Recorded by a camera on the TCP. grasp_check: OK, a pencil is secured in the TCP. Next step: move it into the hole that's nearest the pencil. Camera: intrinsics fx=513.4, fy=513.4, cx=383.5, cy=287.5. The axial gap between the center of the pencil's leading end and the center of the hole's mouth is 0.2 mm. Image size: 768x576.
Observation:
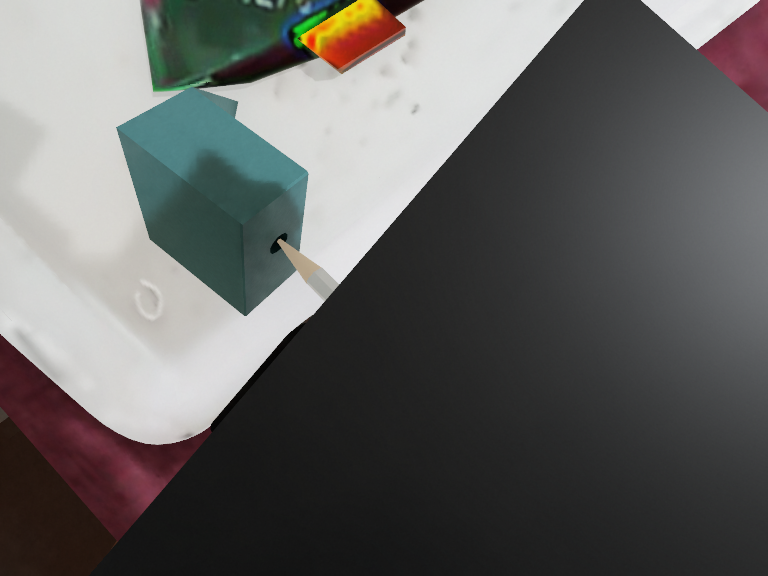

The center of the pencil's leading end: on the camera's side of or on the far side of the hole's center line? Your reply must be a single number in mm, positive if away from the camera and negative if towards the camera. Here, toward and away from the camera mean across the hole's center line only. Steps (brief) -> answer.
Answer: Leading end at (278, 240), hole at (278, 243)
Gap along the axis ≈ 0.2 mm
Pushed straight in, it lands at (278, 240)
Its miss has a component of 2.5 px towards the camera
Scale that way ≈ 1.42 px/mm
Offset = 2.5 / 1.42 = 1.8 mm
So: -1.8

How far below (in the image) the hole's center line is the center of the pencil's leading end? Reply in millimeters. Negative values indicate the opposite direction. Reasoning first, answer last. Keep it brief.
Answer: Leading end at (278, 240), hole at (278, 243)
Gap along the axis ≈ 0.2 mm
Pushed straight in, it lands at (278, 240)
Its miss has a component of 2.5 px up in the image
Scale that way ≈ 3.71 px/mm
Offset = 2.5 / 3.71 = 0.7 mm
So: -0.7
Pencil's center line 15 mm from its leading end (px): (317, 278)
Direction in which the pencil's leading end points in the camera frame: [-0.71, -0.68, 0.17]
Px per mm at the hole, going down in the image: 3.7
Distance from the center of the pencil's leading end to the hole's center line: 1.8 mm
